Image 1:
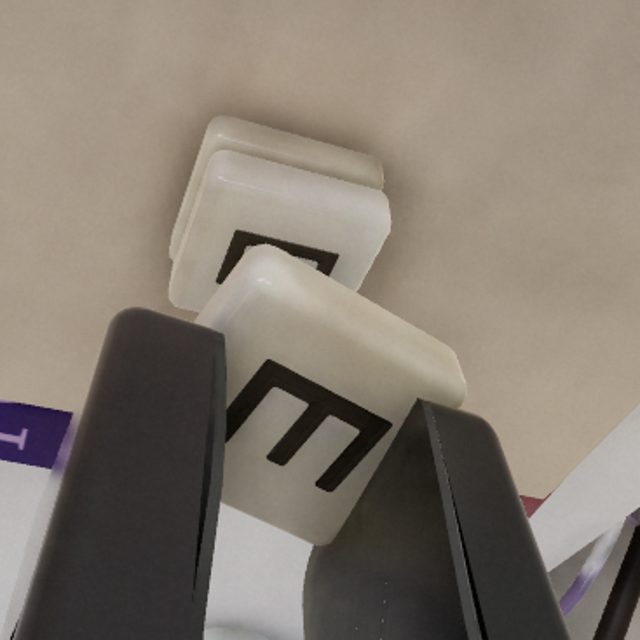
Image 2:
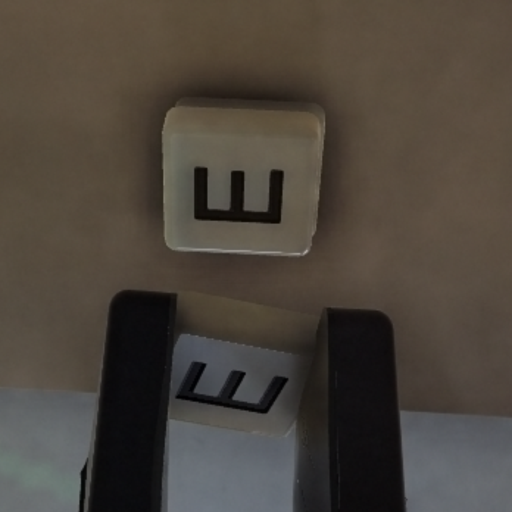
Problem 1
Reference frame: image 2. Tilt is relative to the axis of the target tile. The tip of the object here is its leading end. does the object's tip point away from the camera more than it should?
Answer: no
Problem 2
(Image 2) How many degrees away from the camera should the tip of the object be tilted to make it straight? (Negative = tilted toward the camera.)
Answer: 14°
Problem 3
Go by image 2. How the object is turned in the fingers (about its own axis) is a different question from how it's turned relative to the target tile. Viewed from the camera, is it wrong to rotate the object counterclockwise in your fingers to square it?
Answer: No
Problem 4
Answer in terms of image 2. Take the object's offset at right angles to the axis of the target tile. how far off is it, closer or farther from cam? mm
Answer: farther, 7.8 mm
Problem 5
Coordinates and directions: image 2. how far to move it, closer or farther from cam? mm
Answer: closer, 7.8 mm
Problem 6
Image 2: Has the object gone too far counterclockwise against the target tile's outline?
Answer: No
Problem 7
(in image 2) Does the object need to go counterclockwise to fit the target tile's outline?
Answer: Yes
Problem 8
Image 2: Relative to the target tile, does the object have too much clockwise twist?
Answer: Yes.
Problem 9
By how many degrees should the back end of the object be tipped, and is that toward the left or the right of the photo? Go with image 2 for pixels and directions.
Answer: 3°, toward the left.
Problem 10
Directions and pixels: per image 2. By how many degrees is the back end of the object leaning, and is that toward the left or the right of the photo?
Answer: 3°, toward the right.
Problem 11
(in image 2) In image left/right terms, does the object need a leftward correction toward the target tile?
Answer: Yes
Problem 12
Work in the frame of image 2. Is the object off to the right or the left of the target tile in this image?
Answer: The right
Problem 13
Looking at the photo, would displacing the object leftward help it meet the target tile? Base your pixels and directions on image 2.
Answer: Yes
